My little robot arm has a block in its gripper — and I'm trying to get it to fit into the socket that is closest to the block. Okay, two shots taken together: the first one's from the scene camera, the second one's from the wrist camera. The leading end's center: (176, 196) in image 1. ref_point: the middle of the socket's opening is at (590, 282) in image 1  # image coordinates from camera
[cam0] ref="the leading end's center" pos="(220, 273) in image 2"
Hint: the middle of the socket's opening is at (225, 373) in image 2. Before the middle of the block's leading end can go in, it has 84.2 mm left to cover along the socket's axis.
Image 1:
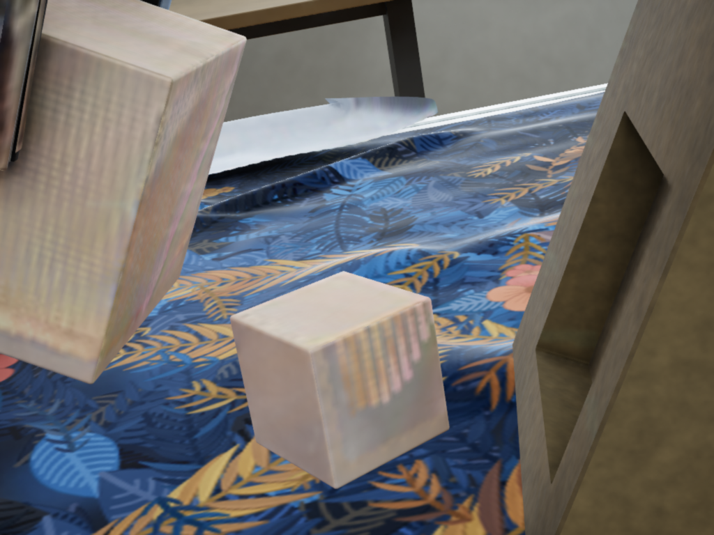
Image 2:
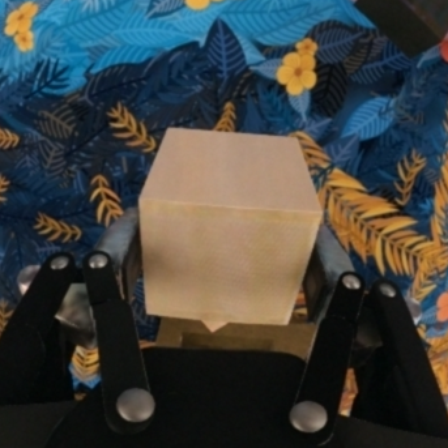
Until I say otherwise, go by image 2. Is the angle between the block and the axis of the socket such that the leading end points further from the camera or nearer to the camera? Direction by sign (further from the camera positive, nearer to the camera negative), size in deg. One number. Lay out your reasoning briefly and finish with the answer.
If it were straight, the block would be seen about 46° from end-on
It's seen about 44° from end-on
Its rear end leans 46 - 44 = 2° nearer to the camera, so its leading end points further from the camera
Answer: +2

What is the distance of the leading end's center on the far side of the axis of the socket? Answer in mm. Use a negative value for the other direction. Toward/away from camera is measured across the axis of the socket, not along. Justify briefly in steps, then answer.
Image 2: leading end at (220, 273), socket at (225, 373)
Image 1: leading end at (176, 196), socket at (590, 282)
Let g be the gap along the axis, d the offset away from image 2's camera, and s the offset to the right in image 2
s ≈ -10.1 mm
In image 2 it looks 46.3 mm out along the axis: 0.52 g + 0.85 d + 0.03 s = 46.3
In image 1 it looks 80.8 mm out along the axis: 0.98 g + 0.07 d + 0.19 s = 80.8
Solving: g = 84.2 mm, d = 3.3 mm
Answer: +3.3

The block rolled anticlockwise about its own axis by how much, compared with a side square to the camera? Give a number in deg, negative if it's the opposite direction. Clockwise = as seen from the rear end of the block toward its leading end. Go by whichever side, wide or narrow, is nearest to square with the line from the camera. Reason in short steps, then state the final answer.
Across its leading end, its midline runs from (157, 267) to (282, 277)
Square to the camera, that would run from (158, 265) to (282, 278)
So it's rolled about 2° anticlockwise
Answer: +2

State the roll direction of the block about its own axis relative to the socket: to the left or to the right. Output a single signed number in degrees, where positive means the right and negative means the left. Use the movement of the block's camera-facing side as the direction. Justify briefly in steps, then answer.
Across its leading end, its midline runs from (157, 267) to (282, 277)
Matched to the socket, that would run from (158, 266) to (282, 278)
So it's rolled about 1° to the right
Answer: +1

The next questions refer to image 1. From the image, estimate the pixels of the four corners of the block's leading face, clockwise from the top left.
(173, 78), (248, 36), (179, 278), (92, 386)

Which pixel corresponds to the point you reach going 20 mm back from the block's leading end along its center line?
(80, 163)

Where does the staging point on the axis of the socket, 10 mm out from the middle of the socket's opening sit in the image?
(543, 268)

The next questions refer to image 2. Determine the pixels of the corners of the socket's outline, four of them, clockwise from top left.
(181, 331), (273, 338), (275, 417), (166, 409)

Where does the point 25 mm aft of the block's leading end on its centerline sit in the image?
(224, 233)

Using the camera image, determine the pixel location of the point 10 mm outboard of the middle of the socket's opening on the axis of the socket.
(226, 365)

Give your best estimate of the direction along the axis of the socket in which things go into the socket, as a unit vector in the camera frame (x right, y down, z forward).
[-0.05, 0.93, 0.38]

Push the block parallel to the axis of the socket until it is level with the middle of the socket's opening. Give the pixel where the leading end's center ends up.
(209, 366)

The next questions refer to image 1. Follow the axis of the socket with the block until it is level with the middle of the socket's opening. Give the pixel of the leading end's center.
(588, 319)
